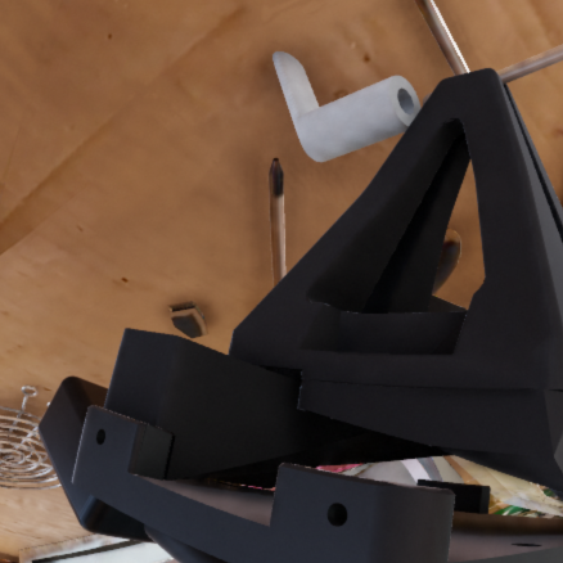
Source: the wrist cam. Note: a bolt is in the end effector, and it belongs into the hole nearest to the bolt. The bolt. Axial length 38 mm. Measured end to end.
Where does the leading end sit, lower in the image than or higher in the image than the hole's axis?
lower
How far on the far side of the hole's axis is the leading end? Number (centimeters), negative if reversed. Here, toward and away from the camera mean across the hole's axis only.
0.77
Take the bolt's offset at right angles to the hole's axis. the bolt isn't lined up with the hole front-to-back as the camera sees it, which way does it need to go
forward, toward the camera
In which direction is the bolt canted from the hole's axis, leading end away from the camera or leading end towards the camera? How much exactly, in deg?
4° towards
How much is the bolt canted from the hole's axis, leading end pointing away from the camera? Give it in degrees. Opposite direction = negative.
-4
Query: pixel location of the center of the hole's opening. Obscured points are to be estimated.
(405, 101)
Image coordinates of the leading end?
(425, 107)
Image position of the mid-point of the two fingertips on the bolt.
(474, 80)
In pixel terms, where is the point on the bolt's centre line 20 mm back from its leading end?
(500, 77)
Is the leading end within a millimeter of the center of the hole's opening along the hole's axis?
yes
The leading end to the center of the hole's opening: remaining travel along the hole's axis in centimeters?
0.03 cm
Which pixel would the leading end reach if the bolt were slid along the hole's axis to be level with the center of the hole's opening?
(424, 108)
